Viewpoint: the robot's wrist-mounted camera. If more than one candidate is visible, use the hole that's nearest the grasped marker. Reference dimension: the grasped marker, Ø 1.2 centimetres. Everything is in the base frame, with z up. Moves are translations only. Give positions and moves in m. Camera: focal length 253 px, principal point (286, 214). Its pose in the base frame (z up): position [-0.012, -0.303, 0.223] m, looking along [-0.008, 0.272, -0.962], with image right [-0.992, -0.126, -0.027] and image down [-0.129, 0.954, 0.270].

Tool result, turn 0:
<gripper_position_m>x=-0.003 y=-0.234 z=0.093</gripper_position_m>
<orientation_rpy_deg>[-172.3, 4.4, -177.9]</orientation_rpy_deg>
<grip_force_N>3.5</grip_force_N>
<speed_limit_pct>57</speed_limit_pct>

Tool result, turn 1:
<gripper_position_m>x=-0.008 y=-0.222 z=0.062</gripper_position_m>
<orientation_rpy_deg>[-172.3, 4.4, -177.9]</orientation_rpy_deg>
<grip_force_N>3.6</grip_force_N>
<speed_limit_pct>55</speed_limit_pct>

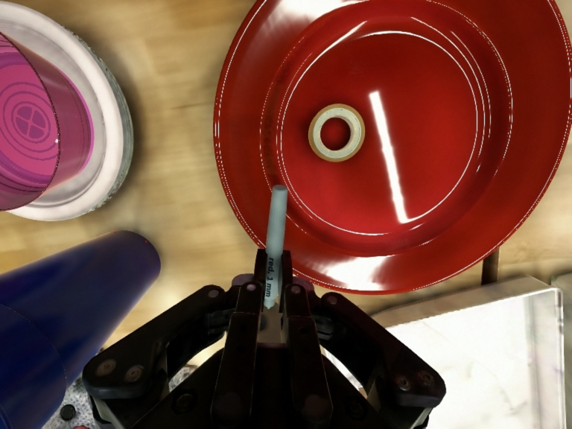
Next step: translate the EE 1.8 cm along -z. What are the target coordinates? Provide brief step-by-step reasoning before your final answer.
Now at x=-0.008 y=-0.222 z=0.062
Move by x=0.000 y=0.000 z=-0.018
x: -0.008 + 0.000 = -0.008
y: -0.222 + 0.000 = -0.222
z: 0.062 - 0.018 = 0.044
So: x=-0.008 y=-0.222 z=0.044
